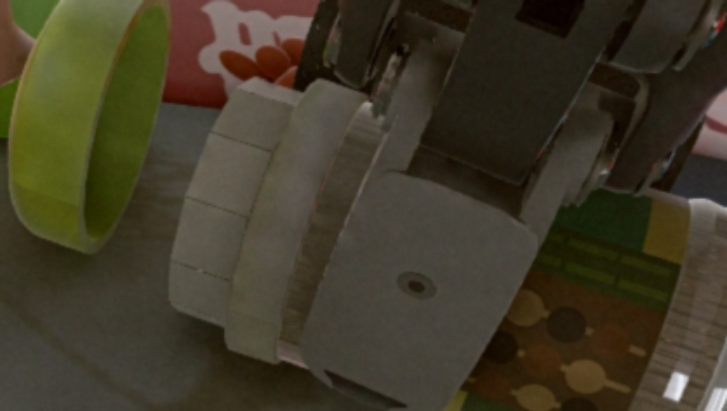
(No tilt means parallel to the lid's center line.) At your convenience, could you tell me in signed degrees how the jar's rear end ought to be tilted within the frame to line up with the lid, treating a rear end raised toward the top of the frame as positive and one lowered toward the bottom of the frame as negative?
+2°

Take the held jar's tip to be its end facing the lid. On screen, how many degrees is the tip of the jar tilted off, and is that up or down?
2°, up

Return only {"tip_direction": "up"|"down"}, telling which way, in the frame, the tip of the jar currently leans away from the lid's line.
{"tip_direction": "up"}

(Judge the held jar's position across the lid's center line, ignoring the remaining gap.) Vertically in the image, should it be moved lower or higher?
Higher

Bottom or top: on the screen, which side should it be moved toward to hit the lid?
top

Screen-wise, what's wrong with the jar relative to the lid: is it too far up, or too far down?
It's too far down on the screen.

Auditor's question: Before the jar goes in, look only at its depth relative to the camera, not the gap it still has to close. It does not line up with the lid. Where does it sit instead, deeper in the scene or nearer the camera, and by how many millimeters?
Nearer the camera, 6.8 mm

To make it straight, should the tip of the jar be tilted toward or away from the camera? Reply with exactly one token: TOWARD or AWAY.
TOWARD

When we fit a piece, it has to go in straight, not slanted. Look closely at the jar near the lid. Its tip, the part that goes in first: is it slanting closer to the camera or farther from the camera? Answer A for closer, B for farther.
B

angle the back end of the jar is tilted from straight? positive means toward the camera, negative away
+5°
